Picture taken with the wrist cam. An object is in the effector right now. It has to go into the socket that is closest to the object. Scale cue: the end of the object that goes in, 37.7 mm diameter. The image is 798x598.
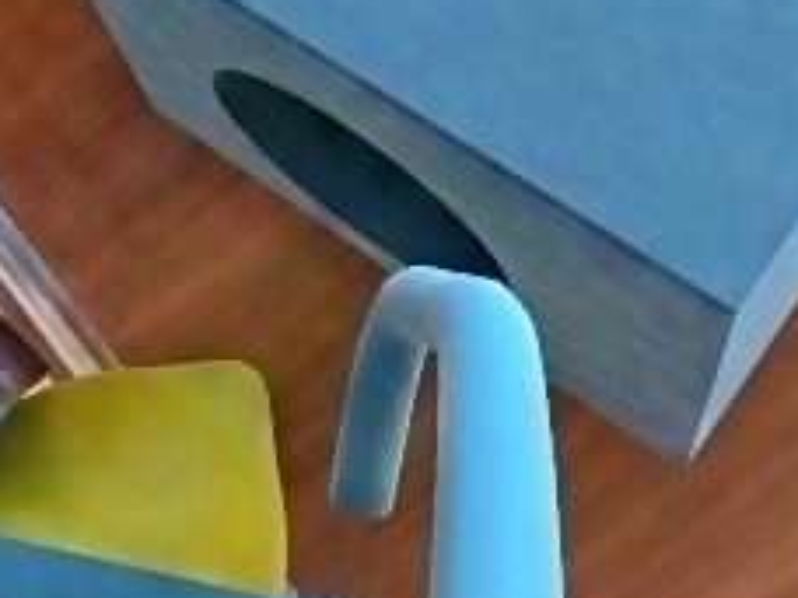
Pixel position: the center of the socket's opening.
(355, 187)
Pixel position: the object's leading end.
(253, 368)
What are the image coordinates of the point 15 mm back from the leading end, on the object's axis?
(166, 480)
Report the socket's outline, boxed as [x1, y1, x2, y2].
[212, 69, 510, 302]
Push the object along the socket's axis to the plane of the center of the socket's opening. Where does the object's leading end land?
(372, 211)
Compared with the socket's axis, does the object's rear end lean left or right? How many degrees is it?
1° left
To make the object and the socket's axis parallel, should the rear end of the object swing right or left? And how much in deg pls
1° right
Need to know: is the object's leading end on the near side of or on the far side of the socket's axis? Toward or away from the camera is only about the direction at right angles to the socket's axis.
Far side
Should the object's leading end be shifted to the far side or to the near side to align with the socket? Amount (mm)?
4.8 mm to the near side
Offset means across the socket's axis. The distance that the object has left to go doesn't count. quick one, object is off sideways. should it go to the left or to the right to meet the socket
to the left
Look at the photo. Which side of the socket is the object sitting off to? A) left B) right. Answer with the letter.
B
